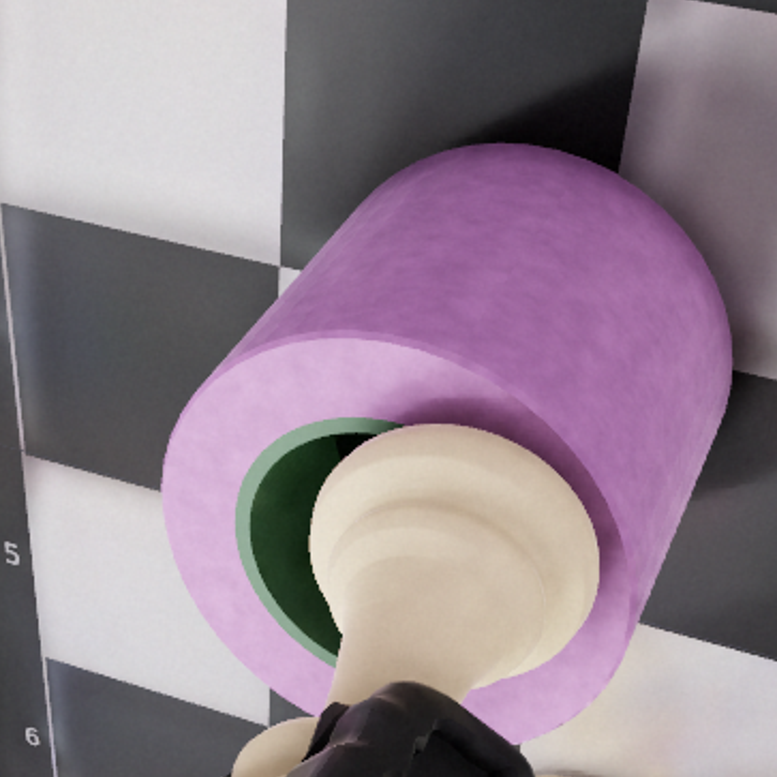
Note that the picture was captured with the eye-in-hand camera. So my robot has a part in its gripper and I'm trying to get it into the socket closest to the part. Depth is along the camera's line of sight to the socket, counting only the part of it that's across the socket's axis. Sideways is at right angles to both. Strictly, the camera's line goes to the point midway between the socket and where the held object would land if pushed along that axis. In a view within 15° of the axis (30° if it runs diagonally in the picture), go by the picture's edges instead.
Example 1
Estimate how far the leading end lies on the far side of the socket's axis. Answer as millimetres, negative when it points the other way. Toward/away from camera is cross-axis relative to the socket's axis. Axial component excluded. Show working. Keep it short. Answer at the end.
Leading end at (458, 541), socket at (385, 563)
Gap along the axis ≈ 1.7 mm
Pushed straight in, it lands at (464, 530)
Its miss has a component of 68.6 px closer to the camera
Scale that way ≈ 8.65 px/mm
Offset = 68.6 / 8.65 = 7.9 mm
So: -7.9
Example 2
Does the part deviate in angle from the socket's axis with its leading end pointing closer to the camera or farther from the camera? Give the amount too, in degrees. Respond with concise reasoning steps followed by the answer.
If it were straight, the part would be seen about 39° from end-on
It's seen about 41° from end-on
Its tail end leans 41 - 39 = 2° farther from the camera, so its leading end points closer to the camera
So: Closer, 2°
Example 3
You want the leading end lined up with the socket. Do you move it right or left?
Left
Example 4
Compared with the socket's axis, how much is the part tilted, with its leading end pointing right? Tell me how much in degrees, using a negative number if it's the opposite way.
-4
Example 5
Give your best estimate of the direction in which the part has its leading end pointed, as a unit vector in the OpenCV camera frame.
[0.33, -0.66, 0.68]
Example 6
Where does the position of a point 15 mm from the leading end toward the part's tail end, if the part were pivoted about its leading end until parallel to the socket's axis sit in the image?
(399, 644)
